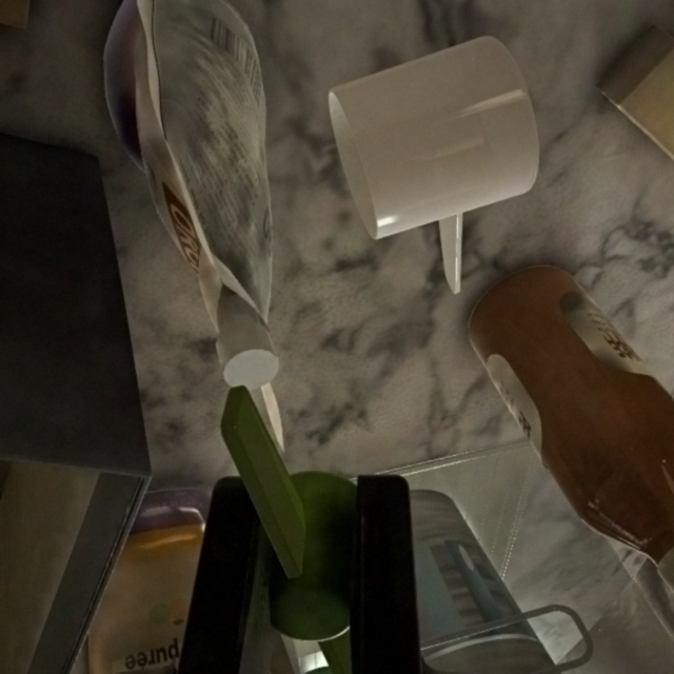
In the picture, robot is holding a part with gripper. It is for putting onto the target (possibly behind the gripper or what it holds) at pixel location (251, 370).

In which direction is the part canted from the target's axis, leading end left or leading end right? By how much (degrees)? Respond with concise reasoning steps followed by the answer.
Leading end at [315, 505]
20 mm back along its center line: [307, 612]
If it were straight, that would be at [353, 622]
The difference has a component of 40.8 px left
At about 7.4 px/mm, that's 40.8 / 7.4 = 5.5 mm
Its rear end leans asin(5.5 / 20) = 16° that way, so its leading end points right
So: right, 16°

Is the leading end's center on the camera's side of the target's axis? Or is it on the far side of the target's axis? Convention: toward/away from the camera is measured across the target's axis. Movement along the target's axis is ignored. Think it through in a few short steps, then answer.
Leading end at [315, 505], target at [251, 370]
Gap along the axis ≈ 26.9 mm
Pushed straight on, it lands at [276, 383]
Its miss has a component of 20.3 px away from the camera
Scale that way ≈ 3.89 px/mm
Offset = 20.3 / 3.89 = 5.2 mm
So: far side

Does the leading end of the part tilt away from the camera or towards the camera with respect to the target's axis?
away

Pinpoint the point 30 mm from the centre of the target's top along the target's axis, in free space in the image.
[293, 510]

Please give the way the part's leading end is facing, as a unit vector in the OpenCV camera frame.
[0.03, -0.55, 0.84]
